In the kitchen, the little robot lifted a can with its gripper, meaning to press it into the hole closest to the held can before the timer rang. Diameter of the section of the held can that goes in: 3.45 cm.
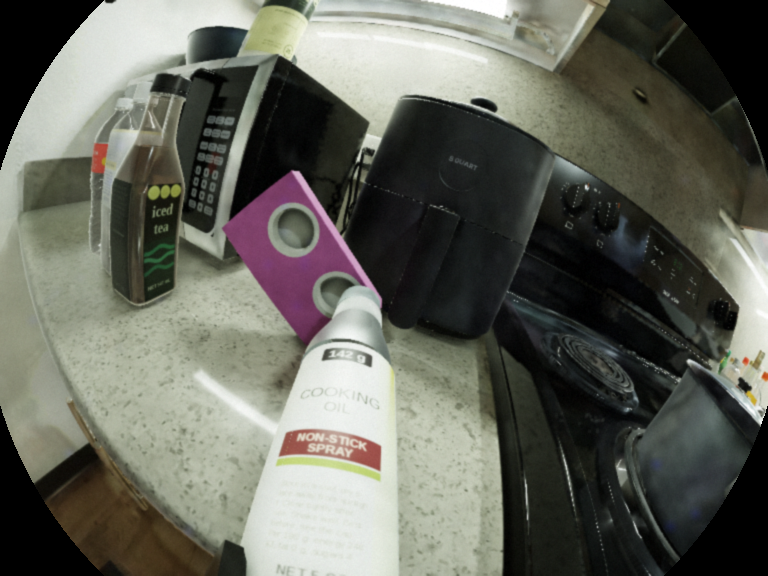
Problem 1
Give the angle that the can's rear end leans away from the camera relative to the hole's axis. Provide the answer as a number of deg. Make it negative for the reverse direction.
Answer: 3
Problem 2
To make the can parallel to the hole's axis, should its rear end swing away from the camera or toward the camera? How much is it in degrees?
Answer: 3° toward
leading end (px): (360, 303)
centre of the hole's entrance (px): (338, 296)
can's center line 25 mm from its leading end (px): (357, 319)
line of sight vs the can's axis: 28°
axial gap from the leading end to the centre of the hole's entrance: 8.0 mm
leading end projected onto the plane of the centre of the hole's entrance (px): (360, 299)
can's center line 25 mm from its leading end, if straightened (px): (357, 317)
